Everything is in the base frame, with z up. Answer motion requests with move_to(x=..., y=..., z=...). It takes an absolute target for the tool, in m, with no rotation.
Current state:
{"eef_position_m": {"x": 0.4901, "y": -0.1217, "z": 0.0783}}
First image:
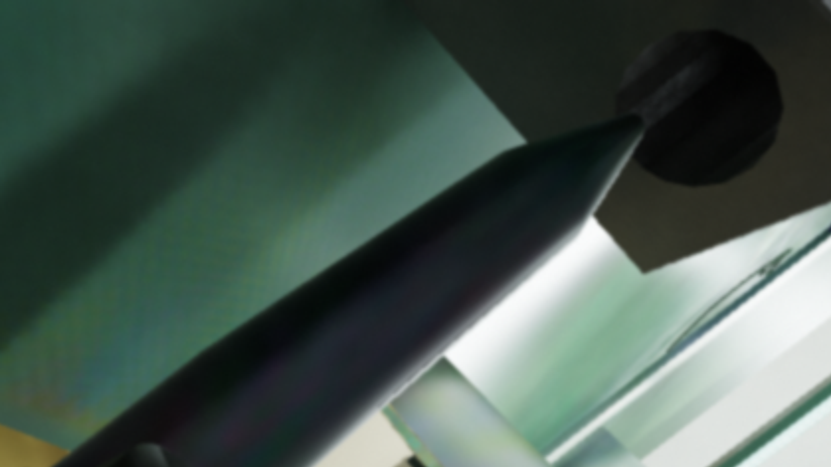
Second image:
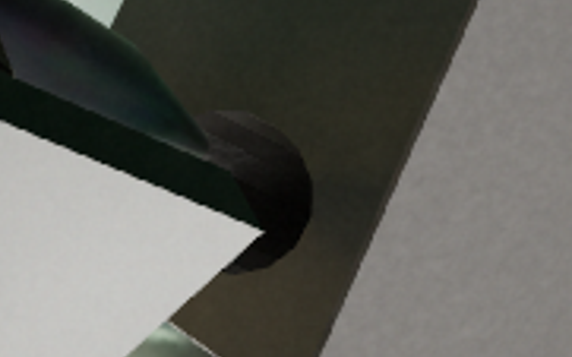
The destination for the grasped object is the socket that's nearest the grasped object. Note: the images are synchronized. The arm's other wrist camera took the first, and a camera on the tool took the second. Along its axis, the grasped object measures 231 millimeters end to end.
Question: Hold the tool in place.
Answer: move_to(x=0.4901, y=-0.1217, z=0.0783)
